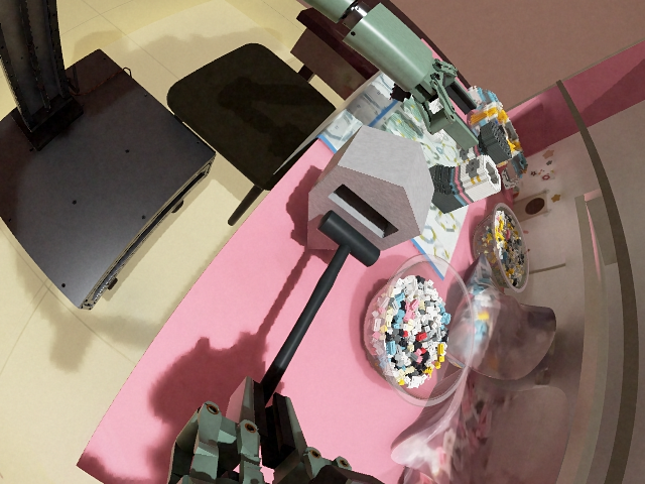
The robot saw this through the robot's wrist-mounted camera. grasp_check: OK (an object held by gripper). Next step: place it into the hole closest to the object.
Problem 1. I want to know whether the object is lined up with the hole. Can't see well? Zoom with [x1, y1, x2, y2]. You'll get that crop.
[170, 110, 490, 430]
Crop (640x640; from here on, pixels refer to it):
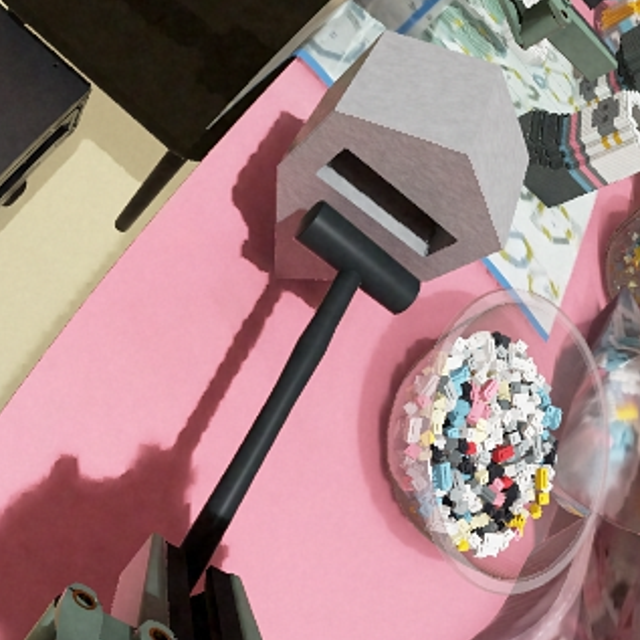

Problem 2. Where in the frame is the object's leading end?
[368, 240]

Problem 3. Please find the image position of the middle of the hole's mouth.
[387, 206]

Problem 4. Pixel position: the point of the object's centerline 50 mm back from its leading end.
[311, 347]

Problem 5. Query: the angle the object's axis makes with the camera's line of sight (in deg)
60.0 deg

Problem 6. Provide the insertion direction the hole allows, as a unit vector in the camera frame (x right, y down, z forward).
[0.42, -0.77, 0.48]

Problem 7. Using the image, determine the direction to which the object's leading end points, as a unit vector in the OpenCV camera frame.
[0.46, -0.78, 0.42]

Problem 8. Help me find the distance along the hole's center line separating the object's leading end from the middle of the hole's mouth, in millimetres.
6.7 mm

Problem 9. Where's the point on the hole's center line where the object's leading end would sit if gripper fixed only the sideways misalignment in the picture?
[381, 219]

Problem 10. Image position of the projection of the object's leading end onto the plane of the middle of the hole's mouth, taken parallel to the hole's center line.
[374, 228]

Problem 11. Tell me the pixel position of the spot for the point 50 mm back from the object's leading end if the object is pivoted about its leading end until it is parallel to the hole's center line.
[317, 346]

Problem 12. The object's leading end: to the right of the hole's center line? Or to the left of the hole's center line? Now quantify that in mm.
Left, 0.8 mm

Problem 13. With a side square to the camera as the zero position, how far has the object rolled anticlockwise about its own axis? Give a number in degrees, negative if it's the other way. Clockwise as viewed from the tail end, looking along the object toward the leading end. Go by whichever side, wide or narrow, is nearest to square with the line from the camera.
-20.6

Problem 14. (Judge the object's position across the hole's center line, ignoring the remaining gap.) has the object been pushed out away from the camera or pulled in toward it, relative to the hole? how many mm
pushed out away from the camera, 16.6 mm

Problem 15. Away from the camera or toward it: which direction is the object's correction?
Toward the camera.

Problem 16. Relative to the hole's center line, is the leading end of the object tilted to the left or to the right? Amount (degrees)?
Right, 2.4 deg

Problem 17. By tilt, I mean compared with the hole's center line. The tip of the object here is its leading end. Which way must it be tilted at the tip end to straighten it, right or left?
left

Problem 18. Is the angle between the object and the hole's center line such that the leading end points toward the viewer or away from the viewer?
Toward

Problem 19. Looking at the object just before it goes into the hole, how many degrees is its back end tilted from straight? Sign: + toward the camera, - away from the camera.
-3.7°

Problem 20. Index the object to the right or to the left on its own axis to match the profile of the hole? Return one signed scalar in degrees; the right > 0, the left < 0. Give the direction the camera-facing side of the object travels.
-1.3

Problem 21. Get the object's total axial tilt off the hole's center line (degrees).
4.5 deg
